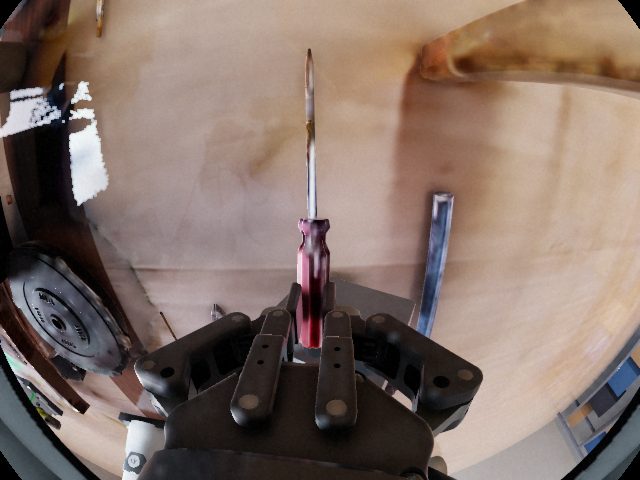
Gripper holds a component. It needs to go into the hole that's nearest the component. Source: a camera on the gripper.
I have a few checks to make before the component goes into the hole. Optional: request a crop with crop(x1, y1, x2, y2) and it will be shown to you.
crop(230, 250, 390, 410)
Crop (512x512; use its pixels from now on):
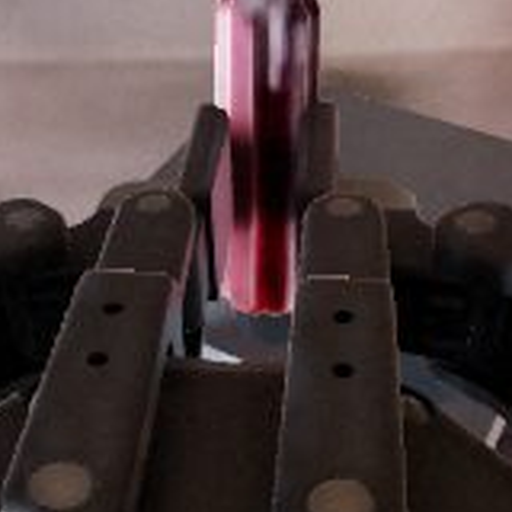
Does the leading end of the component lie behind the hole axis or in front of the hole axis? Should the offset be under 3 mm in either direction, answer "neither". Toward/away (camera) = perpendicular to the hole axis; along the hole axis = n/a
In front
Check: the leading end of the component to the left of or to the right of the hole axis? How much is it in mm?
Left, 3.4 mm
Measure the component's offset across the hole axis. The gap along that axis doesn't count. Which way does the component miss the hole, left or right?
left
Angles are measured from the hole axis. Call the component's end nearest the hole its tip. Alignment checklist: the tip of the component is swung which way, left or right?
left
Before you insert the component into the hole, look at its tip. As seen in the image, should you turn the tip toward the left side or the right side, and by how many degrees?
The right side, 3 degrees
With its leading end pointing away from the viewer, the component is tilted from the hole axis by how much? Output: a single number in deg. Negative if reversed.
-19
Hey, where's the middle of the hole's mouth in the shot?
(281, 306)
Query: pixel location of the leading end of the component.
(266, 298)
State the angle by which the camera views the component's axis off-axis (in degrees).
57°
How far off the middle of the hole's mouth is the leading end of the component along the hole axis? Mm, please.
14.4 mm
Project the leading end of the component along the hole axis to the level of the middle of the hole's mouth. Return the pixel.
(268, 337)
